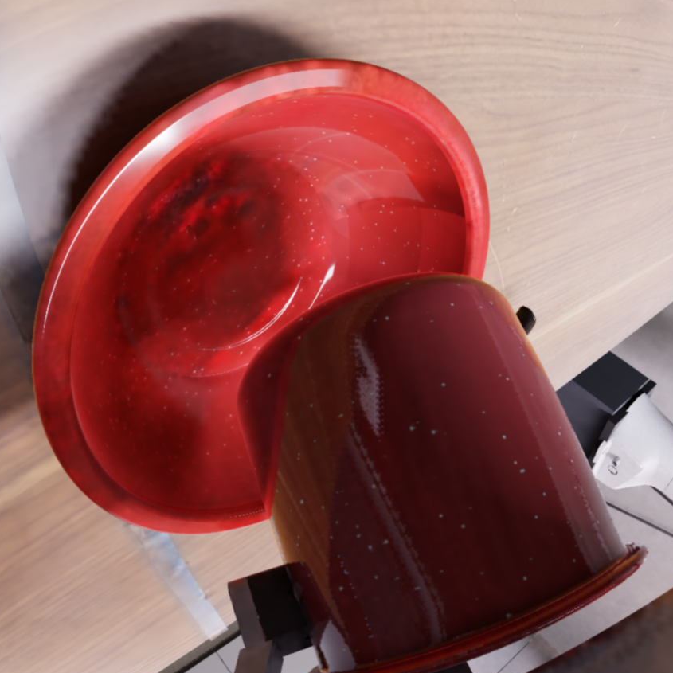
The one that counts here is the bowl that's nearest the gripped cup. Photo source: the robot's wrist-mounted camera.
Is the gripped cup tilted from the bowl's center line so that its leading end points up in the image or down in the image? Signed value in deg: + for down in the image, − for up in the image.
-26
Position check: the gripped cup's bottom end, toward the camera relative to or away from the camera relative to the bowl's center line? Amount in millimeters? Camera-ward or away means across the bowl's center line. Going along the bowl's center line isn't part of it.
2.2 mm away
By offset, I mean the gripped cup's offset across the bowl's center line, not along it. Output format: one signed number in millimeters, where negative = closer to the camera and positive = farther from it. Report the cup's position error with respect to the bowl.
2.2
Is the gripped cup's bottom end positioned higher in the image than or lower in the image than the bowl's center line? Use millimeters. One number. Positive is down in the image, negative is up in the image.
-7.9
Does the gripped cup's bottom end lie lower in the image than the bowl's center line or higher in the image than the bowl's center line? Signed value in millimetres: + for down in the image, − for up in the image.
-7.9
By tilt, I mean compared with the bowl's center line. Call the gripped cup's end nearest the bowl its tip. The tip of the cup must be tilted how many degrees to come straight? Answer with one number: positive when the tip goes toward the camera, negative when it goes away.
-9°
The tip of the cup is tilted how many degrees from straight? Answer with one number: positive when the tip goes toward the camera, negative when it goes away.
+9°
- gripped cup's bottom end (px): (370, 351)
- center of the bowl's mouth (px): (312, 339)
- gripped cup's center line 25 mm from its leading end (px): (401, 429)
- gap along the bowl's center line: 18.1 mm
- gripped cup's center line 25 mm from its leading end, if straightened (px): (431, 400)
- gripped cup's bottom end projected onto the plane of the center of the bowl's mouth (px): (332, 322)
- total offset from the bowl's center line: 8.2 mm
